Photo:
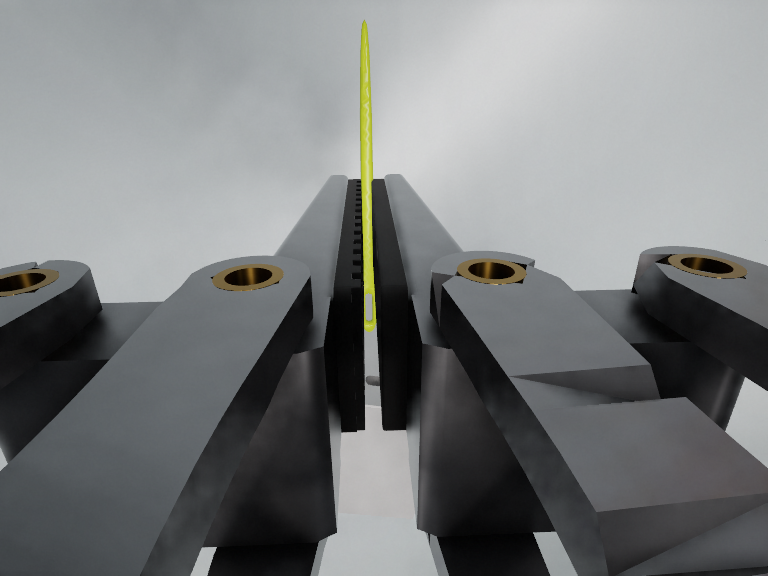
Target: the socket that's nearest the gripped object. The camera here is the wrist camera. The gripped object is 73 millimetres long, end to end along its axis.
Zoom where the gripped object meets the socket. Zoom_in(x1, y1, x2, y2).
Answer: zoom_in(230, 210, 440, 420)
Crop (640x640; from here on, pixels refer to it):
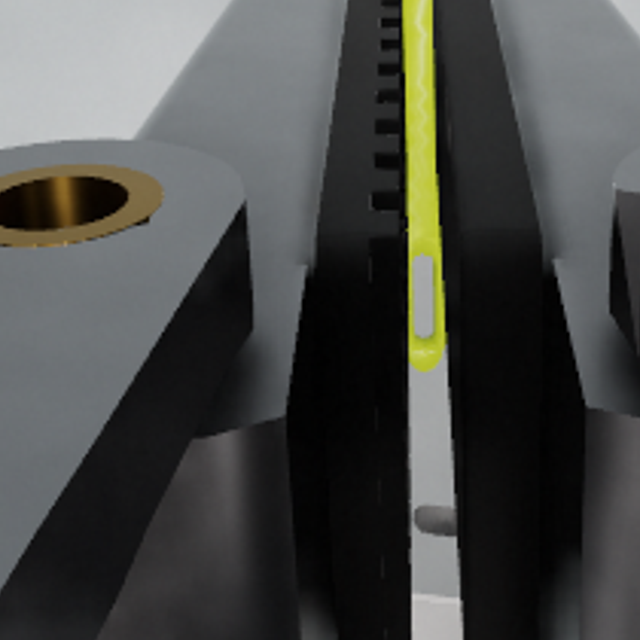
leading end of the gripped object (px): [424, 369]
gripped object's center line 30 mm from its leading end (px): [419, 49]
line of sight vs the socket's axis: 51 degrees
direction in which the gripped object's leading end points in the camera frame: [0.00, 0.88, 0.47]
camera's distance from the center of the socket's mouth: 14.1 cm
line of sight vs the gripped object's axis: 56 degrees
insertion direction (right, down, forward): [-0.19, 0.86, 0.46]
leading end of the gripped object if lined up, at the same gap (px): [482, 359]
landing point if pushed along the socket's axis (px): [388, 534]
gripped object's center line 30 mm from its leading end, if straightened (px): [492, 56]
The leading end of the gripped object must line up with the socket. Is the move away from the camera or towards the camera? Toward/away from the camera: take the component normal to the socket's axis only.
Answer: away
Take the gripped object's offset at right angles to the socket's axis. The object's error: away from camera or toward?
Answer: Toward the camera.
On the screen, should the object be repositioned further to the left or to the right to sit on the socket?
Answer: It should be repositioned further to the right.
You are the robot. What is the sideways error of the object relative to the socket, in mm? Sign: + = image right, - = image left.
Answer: -5 mm
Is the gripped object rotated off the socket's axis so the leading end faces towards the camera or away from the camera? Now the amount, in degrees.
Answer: away, 1 degree
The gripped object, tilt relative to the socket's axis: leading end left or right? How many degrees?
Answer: right, 11 degrees
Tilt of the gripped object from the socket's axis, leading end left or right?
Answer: right
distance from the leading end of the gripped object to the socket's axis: 6 mm
